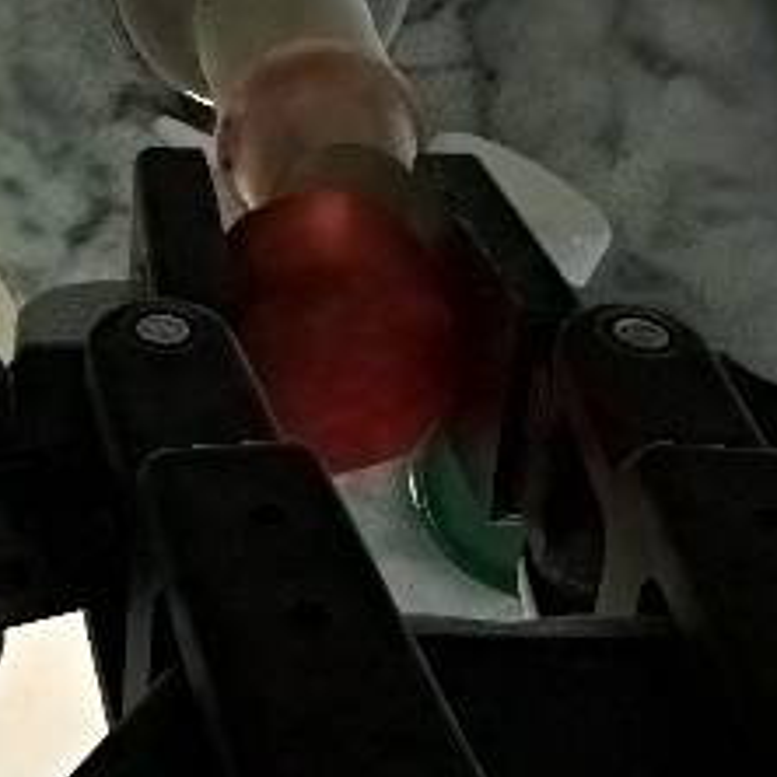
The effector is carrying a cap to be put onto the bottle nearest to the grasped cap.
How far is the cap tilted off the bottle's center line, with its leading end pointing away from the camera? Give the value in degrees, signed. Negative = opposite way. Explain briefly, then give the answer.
If it were straight, the cap would be seen about 31° from end-on
It's seen about 35° from end-on
Its rear end leans 35 - 31 = 4° away from the camera, so its leading end points toward the camera
Answer: -4

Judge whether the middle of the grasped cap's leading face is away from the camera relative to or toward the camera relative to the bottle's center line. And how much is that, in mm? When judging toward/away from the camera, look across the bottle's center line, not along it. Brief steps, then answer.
Leading end at (312, 293), bottle at (344, 215)
Gap along the axis ≈ 18.4 mm
Pushed straight on, it lands at (290, 211)
Its miss has a component of 18.0 px toward the camera
Scale that way ≈ 7.76 px/mm
Offset = 18.0 / 7.76 = 2.3 mm
Answer: toward, 2.3 mm

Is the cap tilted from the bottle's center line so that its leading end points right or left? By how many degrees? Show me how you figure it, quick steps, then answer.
Leading end at (312, 293)
10 mm back along its center line: (328, 350)
If it were straight, that would be at (326, 345)
The difference has a component of 0.6 px right
At about 10.31 px/mm, that's 0.6 / 10.31 = 0.1 mm
Its rear end leans asin(0.1 / 10) = 1° that way, so its leading end points left
Answer: left, 1 degree

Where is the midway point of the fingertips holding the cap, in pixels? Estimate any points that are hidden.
(295, 232)
